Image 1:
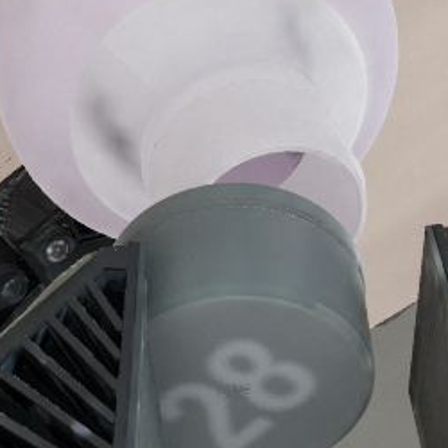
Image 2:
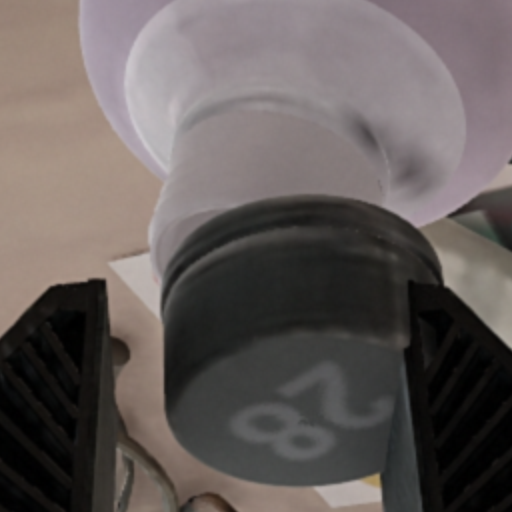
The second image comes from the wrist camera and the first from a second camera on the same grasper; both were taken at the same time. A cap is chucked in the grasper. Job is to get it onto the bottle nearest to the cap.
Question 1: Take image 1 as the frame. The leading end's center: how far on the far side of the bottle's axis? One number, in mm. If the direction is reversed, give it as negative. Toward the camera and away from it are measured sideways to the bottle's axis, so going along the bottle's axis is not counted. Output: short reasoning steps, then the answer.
Image 1: leading end at (233, 282), bottle at (273, 226)
Image 2: leading end at (302, 287), bottle at (253, 274)
Let g be the gap along the axis, d the offset away from image 1's camera, and s the offset to the right in image 1
s ≈ -7.0 mm
In image 1 it looks 4.1 mm out along the axis: 0.67 g + 0.74 d + 0.03 s = 4.1
In image 2 it looks 0.0 mm out along the axis: 0.78 g - 0.58 d + 0.25 s = 0.0
Solving: g = 3.9 mm, d = 2.3 mm
=> 2.3
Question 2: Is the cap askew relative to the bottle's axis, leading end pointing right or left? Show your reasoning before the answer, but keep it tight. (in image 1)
Leading end at (233, 282)
10 mm back along its center line: (235, 343)
If it were straight, that would be at (255, 341)
The difference has a component of 19.4 px left
At about 9.01 px/mm, that's 19.4 / 9.01 = 2.2 mm
Its tail end leans asin(2.2 / 10) = 13° that way, so its leading end points right
=> Right
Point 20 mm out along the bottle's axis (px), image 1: (326, 342)
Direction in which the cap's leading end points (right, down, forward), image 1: [-0.03, -0.57, 0.82]
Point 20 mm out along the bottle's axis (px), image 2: (215, 418)
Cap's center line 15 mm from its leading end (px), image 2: (309, 400)
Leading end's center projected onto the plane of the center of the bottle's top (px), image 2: (308, 260)
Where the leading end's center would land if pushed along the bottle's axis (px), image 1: (225, 261)
